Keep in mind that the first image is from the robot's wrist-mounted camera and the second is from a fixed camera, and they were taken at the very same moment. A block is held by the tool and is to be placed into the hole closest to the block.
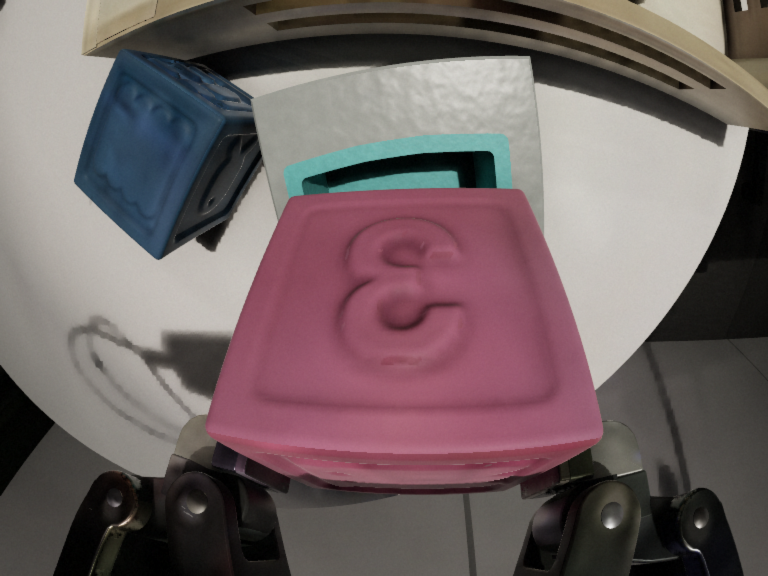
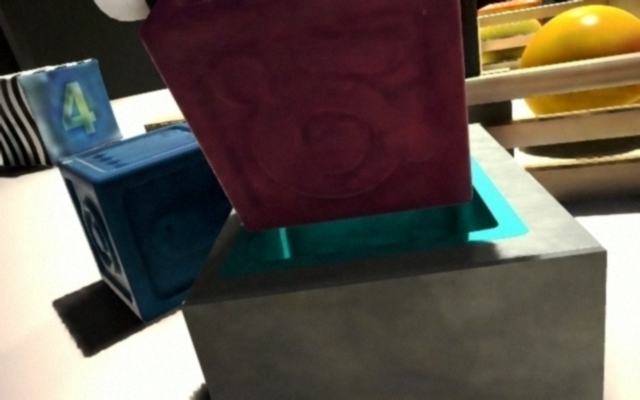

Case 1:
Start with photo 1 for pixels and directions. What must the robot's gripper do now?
Swing the block's tail end 23° to the near side, pivoting on its leading end. Turn it 6° counterclockwise, as seen from its tail end. Then guide it straight in.
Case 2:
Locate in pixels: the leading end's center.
(409, 270)
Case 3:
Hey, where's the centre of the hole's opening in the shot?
(409, 252)
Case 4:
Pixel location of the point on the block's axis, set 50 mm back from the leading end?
(405, 465)
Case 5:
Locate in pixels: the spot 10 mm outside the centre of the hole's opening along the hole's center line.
(409, 264)
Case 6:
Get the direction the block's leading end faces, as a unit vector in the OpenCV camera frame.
[0.06, -0.76, 0.65]
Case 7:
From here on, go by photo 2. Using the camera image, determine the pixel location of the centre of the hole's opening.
(364, 197)
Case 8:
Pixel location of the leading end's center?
(355, 146)
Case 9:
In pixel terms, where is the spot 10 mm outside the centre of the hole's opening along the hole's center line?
(358, 162)
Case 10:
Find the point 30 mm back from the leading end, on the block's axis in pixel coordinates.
(327, 45)
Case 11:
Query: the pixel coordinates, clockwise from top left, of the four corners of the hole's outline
(276, 177), (449, 149), (501, 228), (243, 264)
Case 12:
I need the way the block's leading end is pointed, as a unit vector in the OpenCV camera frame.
[0.25, 0.68, 0.68]
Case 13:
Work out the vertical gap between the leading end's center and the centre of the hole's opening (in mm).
14.4 mm
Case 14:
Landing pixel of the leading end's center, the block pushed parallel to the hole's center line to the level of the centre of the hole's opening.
(363, 197)
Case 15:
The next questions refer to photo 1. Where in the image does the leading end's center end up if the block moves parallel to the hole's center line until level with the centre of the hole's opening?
(408, 252)
